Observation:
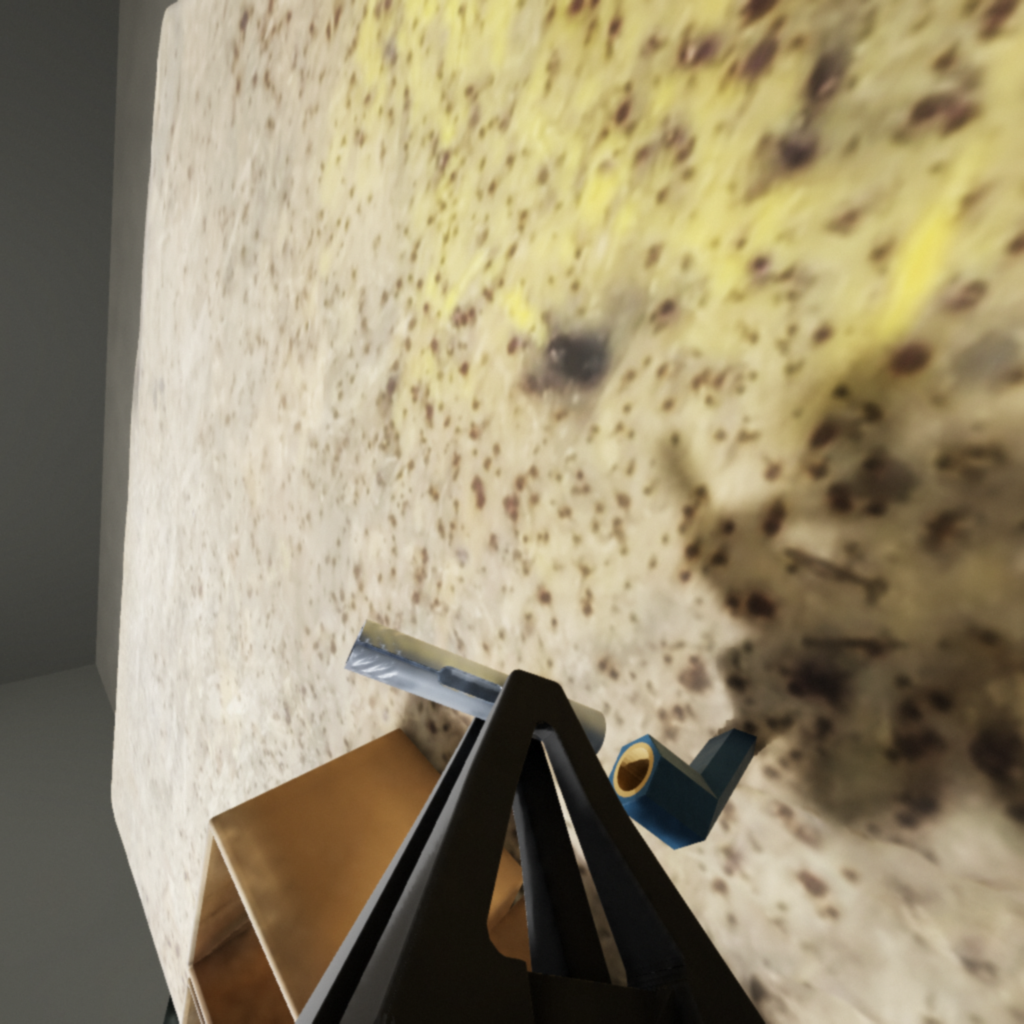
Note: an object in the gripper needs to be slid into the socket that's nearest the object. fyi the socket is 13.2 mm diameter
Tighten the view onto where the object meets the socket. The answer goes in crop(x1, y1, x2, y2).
crop(400, 520, 770, 890)
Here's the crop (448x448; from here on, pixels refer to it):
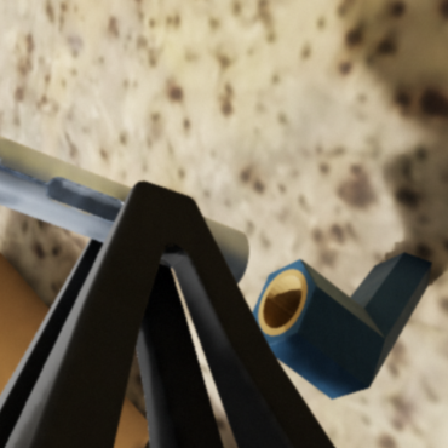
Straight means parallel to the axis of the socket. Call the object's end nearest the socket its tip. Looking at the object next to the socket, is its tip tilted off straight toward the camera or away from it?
Its tip is tilted off away from the camera.
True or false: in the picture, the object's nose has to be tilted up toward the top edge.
False
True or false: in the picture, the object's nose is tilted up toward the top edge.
True
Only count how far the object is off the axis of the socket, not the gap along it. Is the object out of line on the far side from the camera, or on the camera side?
On the camera side, 6.4 mm.
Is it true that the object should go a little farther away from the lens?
Yes
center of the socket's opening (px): (282, 301)
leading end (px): (233, 259)
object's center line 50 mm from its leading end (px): (34, 182)
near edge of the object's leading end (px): (246, 268)
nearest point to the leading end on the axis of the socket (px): (220, 254)
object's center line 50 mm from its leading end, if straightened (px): (63, 128)
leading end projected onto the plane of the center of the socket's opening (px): (297, 308)
